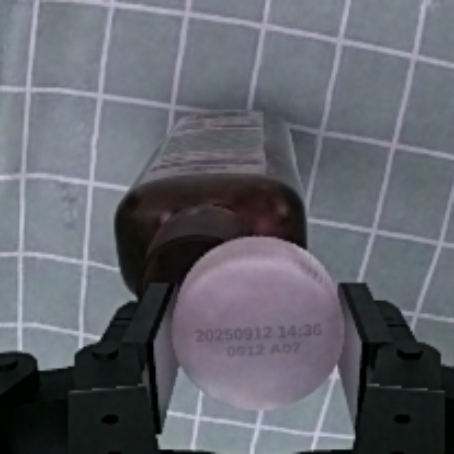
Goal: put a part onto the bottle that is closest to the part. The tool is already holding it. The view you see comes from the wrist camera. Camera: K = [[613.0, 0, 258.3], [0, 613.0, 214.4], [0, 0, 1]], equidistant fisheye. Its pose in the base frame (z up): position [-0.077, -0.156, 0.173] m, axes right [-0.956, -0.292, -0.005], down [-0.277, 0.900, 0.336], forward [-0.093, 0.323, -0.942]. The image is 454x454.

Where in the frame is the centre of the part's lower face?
[258, 313]
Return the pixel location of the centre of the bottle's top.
[199, 294]
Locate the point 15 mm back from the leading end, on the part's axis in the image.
[257, 338]
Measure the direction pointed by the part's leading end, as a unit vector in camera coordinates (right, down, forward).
[0.00, -0.24, 0.97]
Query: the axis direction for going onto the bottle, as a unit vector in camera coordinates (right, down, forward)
[0.01, -0.34, 0.94]
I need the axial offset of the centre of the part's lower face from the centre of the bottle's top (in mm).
7.4 mm
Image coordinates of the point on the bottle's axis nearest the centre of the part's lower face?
[196, 307]
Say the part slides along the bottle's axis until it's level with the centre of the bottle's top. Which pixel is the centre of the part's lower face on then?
[258, 300]
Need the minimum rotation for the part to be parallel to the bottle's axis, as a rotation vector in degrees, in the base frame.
[-6, -2, 0]
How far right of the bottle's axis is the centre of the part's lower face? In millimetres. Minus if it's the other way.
15.8
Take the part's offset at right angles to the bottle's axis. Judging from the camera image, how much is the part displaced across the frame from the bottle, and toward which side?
15.8 mm toward the right
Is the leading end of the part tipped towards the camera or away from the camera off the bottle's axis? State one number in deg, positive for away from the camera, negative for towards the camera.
6
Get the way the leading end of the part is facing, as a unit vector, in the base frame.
[-0.03, 0.10, -0.99]
